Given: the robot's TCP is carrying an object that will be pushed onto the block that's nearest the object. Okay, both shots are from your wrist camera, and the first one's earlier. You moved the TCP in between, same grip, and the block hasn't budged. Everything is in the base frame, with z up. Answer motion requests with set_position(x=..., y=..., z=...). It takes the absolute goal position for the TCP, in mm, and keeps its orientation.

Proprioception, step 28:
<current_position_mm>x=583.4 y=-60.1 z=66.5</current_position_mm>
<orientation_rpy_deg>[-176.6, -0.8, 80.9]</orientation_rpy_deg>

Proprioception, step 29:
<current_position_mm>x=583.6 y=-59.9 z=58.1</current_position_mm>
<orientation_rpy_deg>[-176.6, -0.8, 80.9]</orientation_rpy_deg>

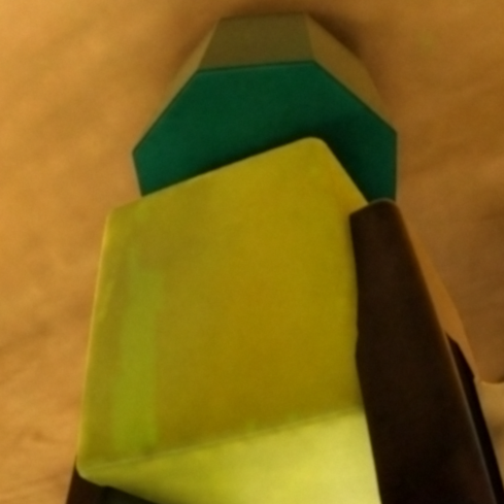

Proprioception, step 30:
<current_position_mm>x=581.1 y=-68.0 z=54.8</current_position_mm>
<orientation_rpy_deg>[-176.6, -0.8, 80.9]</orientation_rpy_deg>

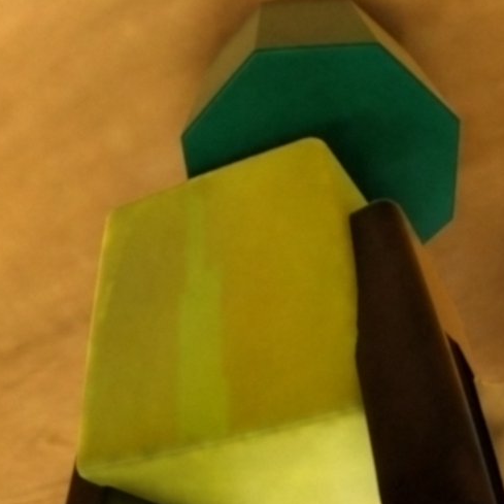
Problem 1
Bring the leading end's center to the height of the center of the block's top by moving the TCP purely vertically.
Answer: set_position(x=581.1, y=-68.0, z=48.6)

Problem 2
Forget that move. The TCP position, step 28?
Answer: x=583.4 y=-60.1 z=66.5
